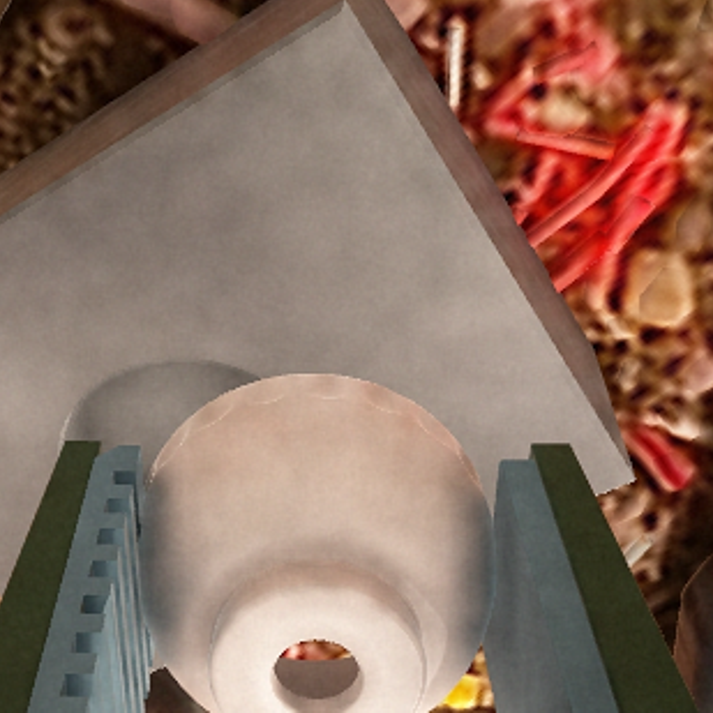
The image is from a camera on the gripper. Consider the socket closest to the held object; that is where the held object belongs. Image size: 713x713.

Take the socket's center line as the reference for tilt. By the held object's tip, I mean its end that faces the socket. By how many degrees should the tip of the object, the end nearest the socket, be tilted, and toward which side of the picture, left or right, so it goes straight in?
3° to the right

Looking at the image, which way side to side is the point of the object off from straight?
Left

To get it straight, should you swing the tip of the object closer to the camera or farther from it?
closer

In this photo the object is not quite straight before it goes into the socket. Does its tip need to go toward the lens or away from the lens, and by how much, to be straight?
Toward the lens, 8°

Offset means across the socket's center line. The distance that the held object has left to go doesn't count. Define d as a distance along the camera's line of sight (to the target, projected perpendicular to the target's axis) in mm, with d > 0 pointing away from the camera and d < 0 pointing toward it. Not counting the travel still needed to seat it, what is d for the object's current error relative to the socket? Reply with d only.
-18

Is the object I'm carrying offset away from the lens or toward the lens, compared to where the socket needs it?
It's offset toward the lens.

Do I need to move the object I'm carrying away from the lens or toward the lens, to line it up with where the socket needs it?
I need to move it away from the lens.

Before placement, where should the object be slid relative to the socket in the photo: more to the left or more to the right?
It should be slid more to the left.
